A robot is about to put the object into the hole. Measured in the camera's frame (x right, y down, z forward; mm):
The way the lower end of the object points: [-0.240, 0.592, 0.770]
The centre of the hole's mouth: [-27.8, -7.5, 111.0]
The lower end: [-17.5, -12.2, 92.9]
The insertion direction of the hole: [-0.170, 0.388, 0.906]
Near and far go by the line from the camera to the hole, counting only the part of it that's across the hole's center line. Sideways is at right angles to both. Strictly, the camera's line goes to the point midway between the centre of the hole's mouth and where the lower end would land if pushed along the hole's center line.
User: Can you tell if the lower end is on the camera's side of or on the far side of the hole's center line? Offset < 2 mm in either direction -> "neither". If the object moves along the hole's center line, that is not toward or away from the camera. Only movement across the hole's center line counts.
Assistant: Camera's side
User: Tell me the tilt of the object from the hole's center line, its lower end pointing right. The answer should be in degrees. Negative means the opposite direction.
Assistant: -6
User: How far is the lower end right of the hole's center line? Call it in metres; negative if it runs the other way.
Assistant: 0.007
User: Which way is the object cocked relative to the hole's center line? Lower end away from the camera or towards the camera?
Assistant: Towards
